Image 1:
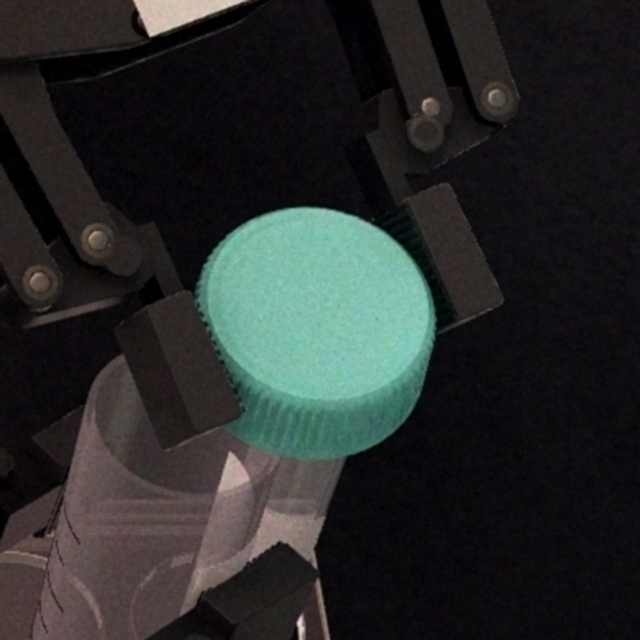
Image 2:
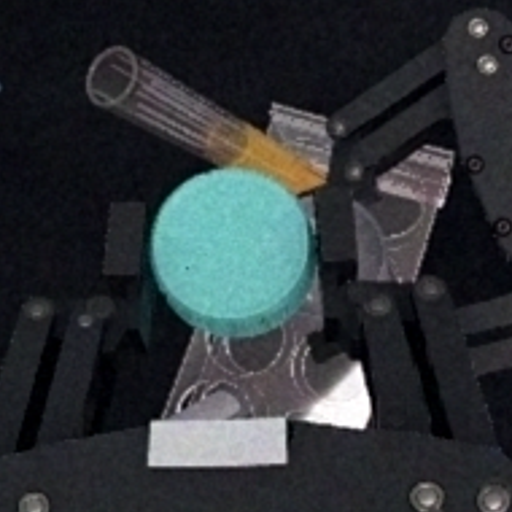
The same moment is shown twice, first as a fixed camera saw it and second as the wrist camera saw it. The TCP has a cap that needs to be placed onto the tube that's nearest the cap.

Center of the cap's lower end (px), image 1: [303, 354]
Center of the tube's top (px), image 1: [187, 419]
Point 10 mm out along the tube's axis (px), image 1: [199, 374]
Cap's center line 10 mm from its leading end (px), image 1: [314, 317]
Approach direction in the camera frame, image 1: [-0.24, 0.64, 0.73]
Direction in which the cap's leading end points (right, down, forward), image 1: [-0.20, 0.52, 0.83]
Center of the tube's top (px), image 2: [322, 256]
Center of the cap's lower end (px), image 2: [236, 259]
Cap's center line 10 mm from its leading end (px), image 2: [232, 247]
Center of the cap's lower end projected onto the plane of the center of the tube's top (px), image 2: [241, 263]
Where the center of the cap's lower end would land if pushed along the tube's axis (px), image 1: [295, 381]
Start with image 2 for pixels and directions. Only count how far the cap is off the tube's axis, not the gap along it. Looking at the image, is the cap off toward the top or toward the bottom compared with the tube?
It's off toward the bottom of the image.
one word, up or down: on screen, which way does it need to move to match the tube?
up
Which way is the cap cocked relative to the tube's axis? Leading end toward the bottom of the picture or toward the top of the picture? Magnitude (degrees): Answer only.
6 deg down
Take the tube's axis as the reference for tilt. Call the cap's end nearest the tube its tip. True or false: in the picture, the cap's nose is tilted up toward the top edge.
False
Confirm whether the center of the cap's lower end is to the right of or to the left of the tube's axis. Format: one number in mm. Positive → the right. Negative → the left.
-17.9
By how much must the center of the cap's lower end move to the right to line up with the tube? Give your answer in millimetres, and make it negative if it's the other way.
17.9
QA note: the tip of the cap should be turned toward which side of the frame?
Right
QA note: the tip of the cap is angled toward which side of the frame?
Left
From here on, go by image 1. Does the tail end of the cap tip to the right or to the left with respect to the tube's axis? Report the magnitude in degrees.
1 deg left
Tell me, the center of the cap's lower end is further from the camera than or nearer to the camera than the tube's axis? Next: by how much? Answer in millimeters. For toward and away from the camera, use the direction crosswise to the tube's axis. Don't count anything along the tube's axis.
12.2 mm further
